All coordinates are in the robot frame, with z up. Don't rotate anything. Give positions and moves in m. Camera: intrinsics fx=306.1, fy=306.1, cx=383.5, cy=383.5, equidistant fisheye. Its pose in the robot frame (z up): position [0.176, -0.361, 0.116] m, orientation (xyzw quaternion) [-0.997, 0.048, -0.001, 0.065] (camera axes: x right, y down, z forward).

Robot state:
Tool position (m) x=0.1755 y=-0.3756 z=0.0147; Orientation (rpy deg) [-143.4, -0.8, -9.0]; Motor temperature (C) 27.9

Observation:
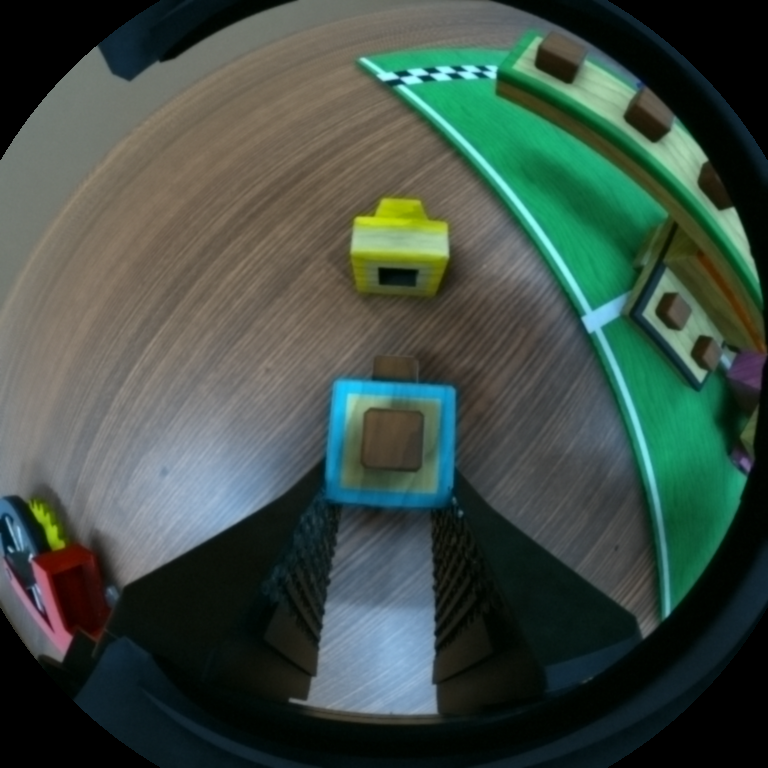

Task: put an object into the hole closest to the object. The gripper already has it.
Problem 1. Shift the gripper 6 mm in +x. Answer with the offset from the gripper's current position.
x=0.0060 y=0.0000 z=0.0000
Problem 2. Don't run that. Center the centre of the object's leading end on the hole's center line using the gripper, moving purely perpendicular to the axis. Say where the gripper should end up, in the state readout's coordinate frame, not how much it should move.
x=0.1752 y=-0.3755 z=0.0097
